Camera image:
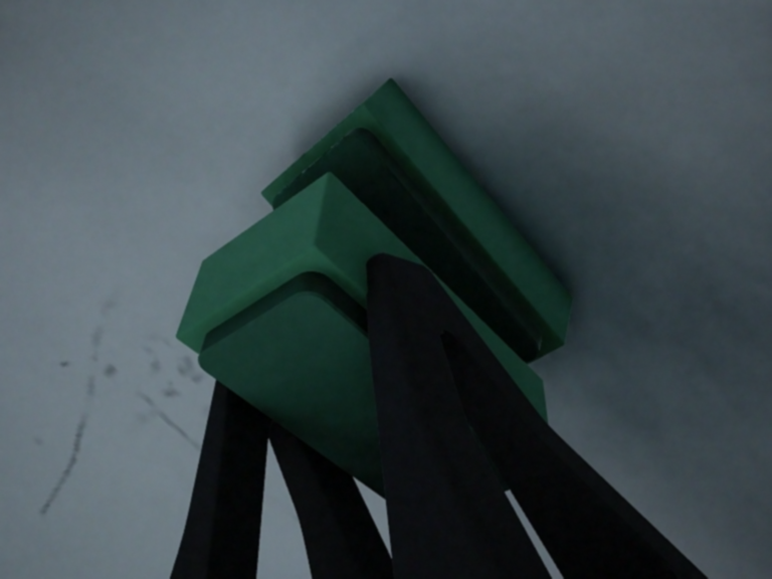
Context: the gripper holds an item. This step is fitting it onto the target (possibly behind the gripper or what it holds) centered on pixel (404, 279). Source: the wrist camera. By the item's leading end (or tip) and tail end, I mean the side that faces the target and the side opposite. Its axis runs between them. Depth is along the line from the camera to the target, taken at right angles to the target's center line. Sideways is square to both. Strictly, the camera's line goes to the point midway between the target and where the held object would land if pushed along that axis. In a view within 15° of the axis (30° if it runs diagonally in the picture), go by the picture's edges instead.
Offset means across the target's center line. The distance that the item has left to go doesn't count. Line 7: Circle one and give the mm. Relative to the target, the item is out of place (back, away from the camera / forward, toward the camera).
Back, away from the camera, 2.7 mm
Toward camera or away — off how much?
2.7 mm away from the camera.
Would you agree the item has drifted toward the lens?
No
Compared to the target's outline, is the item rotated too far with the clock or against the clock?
with
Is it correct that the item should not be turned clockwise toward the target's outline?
Yes
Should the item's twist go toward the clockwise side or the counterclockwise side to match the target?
counterclockwise
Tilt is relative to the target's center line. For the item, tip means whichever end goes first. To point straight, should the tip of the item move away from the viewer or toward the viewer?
away
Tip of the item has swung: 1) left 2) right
1
